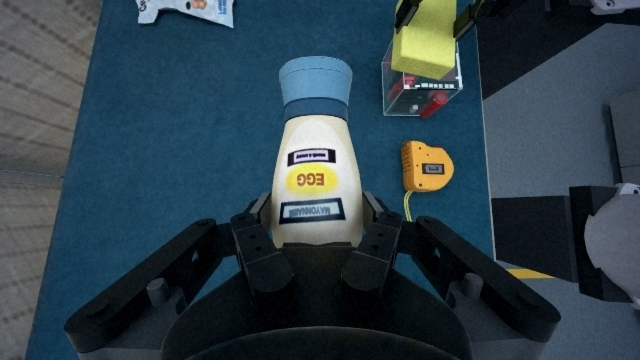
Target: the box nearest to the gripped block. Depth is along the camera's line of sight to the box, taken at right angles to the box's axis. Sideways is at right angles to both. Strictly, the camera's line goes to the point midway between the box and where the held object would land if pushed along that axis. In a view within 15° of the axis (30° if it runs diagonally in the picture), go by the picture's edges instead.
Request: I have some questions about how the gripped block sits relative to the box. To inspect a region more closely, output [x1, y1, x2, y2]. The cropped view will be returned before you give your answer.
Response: [360, 0, 500, 140]
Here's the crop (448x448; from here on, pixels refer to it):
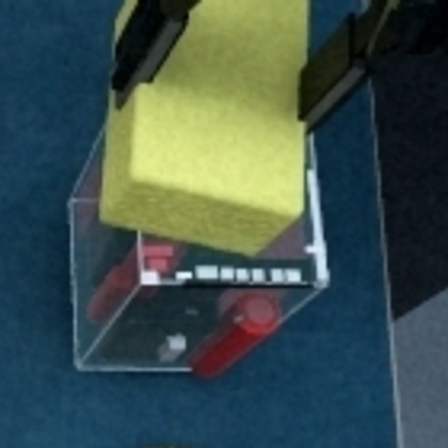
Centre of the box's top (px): (227,176)
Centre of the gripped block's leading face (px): (182,139)
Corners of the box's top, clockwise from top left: (128,66), (308,71), (330,290), (140,287)
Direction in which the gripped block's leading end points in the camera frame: [-0.12, 0.13, 0.98]
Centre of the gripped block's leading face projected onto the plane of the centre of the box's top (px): (177,148)
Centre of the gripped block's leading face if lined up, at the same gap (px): (233,168)
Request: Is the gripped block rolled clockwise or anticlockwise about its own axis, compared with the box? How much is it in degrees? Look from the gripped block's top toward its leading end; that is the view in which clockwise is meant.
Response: Clockwise, 7.2°
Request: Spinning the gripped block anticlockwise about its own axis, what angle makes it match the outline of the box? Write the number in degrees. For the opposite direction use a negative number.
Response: 7.2
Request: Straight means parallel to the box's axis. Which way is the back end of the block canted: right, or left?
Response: It's canted right.
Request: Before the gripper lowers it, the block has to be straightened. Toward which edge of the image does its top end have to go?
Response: Left
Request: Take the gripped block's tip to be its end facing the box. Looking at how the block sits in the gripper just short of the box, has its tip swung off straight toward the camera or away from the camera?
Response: Its tip has swung 3.5° toward the camera.
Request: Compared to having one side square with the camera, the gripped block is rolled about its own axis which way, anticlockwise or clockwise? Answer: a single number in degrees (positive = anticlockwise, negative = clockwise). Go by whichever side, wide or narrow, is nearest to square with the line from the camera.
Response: 28.7
